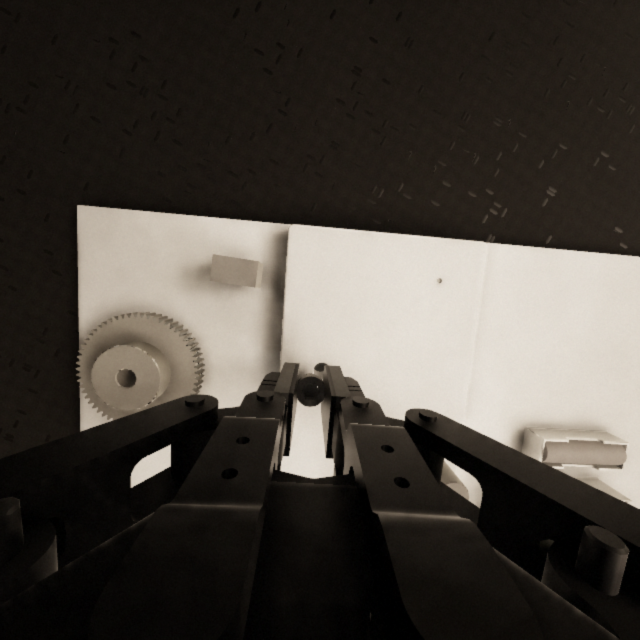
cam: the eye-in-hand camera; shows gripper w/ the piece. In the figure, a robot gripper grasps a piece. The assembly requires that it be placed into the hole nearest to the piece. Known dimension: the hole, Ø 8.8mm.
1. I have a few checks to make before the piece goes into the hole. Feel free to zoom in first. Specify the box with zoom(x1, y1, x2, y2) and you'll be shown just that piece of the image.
zoom(250, 350, 350, 450)
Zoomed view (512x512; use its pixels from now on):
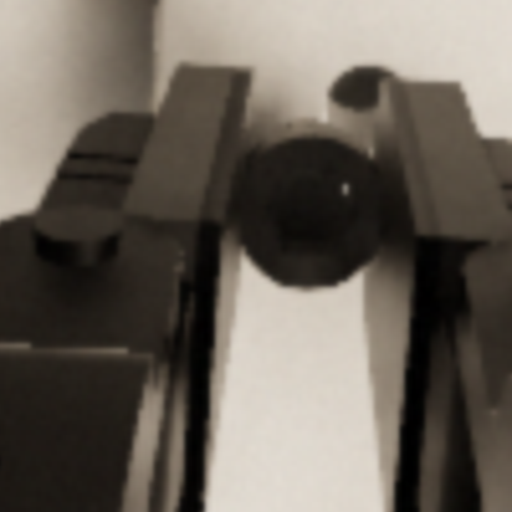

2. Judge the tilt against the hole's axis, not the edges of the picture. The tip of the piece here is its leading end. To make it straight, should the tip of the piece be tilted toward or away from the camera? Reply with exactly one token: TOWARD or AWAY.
TOWARD

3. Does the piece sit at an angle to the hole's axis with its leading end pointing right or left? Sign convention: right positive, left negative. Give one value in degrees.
-1

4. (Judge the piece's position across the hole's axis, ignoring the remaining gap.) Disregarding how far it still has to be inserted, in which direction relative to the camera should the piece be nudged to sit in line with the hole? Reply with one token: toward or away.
toward

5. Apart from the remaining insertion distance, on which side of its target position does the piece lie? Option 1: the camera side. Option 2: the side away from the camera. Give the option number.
2

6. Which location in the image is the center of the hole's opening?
[368, 108]

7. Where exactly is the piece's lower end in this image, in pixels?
[303, 158]

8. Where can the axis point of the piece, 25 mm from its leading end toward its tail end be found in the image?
[310, 205]

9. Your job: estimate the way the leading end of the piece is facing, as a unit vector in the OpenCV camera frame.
[-0.06, 0.06, 1.00]

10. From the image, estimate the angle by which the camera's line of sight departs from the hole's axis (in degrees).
17°

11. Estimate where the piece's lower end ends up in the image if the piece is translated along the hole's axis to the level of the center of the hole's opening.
[303, 145]

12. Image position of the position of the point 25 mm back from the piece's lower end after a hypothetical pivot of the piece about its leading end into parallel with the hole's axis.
[309, 255]

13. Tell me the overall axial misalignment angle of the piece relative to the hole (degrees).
10°
